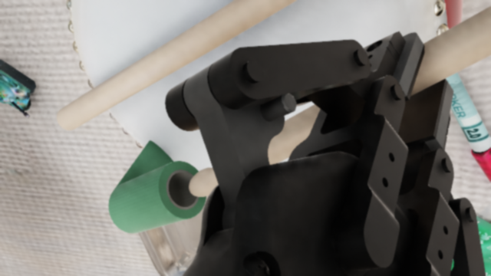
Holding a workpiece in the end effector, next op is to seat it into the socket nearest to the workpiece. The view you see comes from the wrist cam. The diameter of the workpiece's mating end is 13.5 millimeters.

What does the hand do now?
Tilt the workpiece's rear end 7.2° down in the image and 12.8° toward the camera, pivoting on its leading end. Shift the workpiece 1.8 mm up in the image and 1.9 mm toward the camera. Then slide it straight in.
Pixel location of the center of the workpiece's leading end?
[192, 190]
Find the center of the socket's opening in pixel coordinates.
[183, 189]
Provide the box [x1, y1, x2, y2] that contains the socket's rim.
[168, 172, 197, 207]
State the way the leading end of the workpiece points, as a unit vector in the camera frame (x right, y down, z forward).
[-0.75, 0.43, 0.50]
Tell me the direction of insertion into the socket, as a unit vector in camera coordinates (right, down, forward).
[-0.67, 0.28, 0.69]
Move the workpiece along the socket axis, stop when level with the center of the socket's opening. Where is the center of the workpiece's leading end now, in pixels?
[187, 191]
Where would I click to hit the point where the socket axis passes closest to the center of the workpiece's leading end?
[188, 187]
